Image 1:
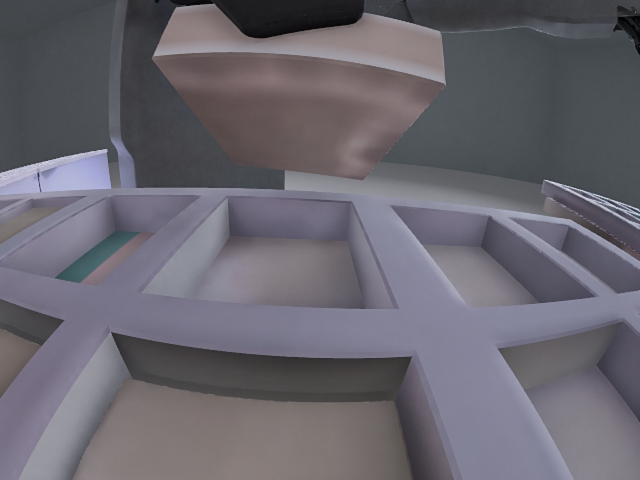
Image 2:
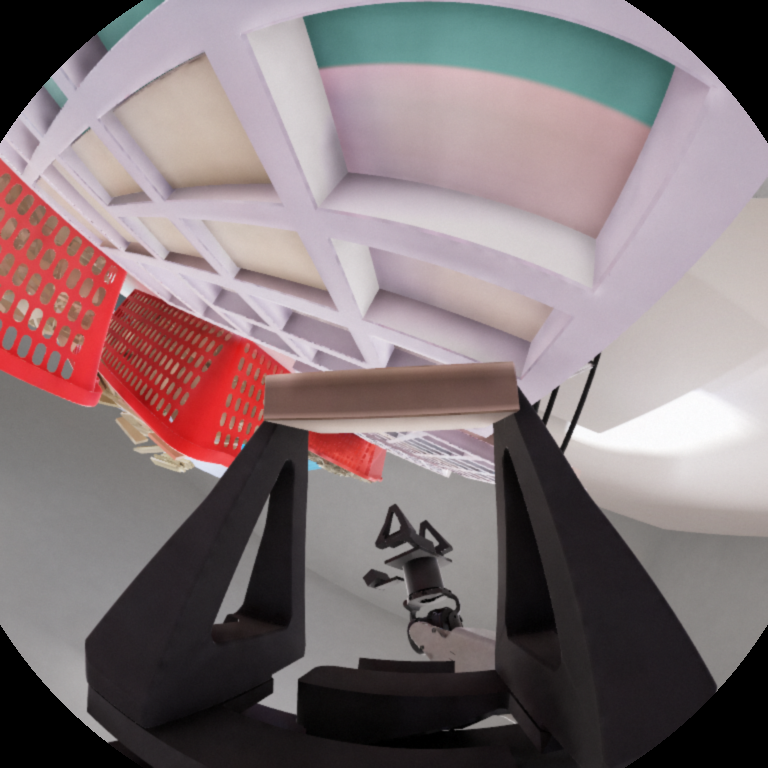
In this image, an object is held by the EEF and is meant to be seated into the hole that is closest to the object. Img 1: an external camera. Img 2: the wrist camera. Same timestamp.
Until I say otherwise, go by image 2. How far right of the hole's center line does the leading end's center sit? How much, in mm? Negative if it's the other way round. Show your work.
Leading end at (393, 387), hole at (441, 315)
Gap along the axis ≈ 21.8 mm
Pushed straight in, it lands at (426, 316)
Its miss has a component of 13.5 px left
Scale that way ≈ 3.72 px/mm
Offset = 13.5 / 3.72 = 3.6 mm
Final answer: -3.6
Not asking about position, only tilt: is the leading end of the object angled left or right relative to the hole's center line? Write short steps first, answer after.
Leading end at (393, 387)
10 mm back along its center line: (394, 426)
If it were straight, that would be at (377, 422)
The difference has a component of 17.5 px right
At about 4.03 px/mm, that's 17.5 / 4.03 = 4.3 mm
Its rear end leans asin(4.3 / 10) = 25° that way, so its leading end points left
Final answer: left
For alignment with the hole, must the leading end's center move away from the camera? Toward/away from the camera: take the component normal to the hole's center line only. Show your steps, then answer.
Image 2: leading end at (393, 387), hole at (441, 315)
Image 1: leading end at (296, 138), hole at (279, 231)
Let g be the gap along the axis, d the offset away from image 2's camera, and s the offset to the right in image 2
s ≈ -3.6 mm
In image 2 it looks 21.2 mm out along the axis: 0.88 g + 0.48 d + 0.01 s = 21.2
In image 1 it looks 3.1 mm across the axis (right is positive): 0.96 d + 0.29 s = 3.1
Solving: g = 21.8 mm, d = 4.3 mm
Final answer: no
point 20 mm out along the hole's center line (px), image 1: (280, 144)
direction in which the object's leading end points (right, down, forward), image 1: [-0.12, 0.99, -0.04]
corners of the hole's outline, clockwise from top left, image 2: (328, 237), (573, 315), (520, 379), (361, 319)
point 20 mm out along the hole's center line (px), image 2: (412, 382)
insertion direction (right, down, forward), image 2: [0.42, -0.88, 0.22]
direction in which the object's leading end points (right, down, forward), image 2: [-0.02, -0.97, 0.22]
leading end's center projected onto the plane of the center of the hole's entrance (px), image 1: (293, 240)
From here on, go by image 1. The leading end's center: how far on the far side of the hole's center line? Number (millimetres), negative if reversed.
-4.7
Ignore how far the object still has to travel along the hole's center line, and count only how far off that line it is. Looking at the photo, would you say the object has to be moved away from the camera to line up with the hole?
Yes
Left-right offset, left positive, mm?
-3.2 mm
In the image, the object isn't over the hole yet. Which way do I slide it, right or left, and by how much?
Left, 3.2 mm
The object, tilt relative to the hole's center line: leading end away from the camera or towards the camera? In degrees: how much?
towards, 25 degrees
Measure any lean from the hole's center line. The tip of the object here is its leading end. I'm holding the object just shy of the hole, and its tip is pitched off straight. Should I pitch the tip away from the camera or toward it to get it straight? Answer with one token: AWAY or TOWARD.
AWAY
